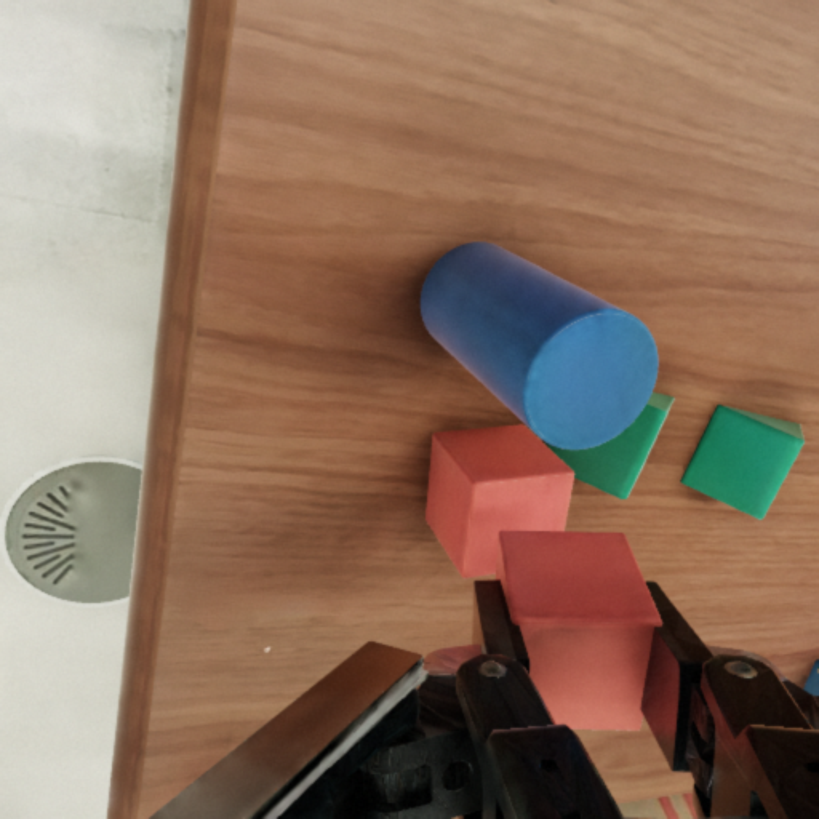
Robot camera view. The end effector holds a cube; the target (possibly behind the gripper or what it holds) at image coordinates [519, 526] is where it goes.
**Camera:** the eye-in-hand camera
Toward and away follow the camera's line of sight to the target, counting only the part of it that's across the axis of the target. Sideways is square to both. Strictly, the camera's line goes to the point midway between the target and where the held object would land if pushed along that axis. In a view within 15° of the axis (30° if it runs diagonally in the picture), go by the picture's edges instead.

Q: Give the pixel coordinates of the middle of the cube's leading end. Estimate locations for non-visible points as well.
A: x=555, y=582
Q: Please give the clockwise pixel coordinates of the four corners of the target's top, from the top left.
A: x=473, y=483, x=577, y=471, x=560, y=565, x=462, y=581
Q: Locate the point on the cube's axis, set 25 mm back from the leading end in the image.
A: x=575, y=661
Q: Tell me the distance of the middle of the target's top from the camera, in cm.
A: 19.7 cm
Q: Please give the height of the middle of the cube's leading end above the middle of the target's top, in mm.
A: 23.2 mm
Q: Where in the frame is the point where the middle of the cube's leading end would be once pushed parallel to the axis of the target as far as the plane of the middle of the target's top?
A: x=512, y=528
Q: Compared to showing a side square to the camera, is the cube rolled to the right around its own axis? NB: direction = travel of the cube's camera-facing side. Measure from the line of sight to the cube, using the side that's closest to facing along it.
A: Yes
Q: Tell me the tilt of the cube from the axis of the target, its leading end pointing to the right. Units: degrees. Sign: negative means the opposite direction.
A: 16
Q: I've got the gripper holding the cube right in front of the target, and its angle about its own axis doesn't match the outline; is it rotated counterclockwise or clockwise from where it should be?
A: It's rotated 3° counterclockwise from where it should be.
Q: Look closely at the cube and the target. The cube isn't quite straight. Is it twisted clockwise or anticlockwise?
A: anticlockwise
